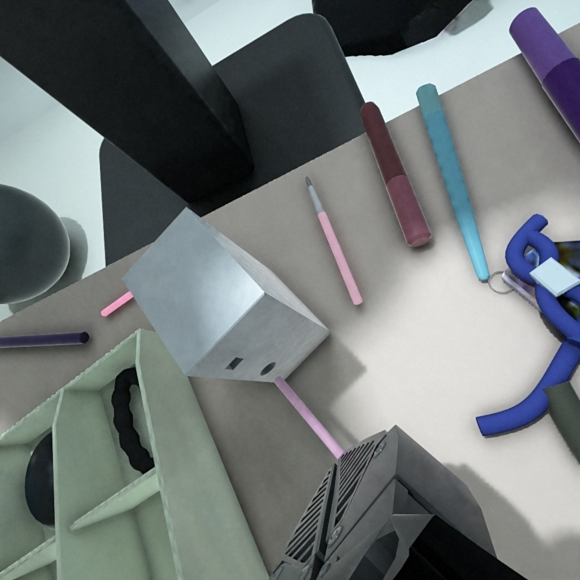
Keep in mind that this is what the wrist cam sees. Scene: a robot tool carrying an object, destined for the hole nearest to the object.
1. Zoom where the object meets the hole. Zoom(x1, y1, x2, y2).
zoom(230, 340, 330, 440)
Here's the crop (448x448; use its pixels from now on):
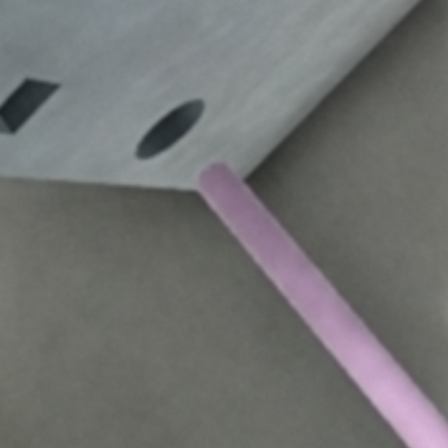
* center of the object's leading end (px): (209, 172)
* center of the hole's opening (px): (170, 129)
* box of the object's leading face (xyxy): [193, 158, 224, 187]
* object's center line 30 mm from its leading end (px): (375, 371)
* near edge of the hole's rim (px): (160, 118)
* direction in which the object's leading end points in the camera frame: [-0.60, -0.54, 0.59]
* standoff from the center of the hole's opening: 6.8 mm
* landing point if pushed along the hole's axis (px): (174, 129)
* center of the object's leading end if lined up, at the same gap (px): (205, 173)
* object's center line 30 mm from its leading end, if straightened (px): (379, 384)

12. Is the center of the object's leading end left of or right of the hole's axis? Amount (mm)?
right, 0.4 mm

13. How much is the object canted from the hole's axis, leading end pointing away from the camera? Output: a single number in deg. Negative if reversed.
10
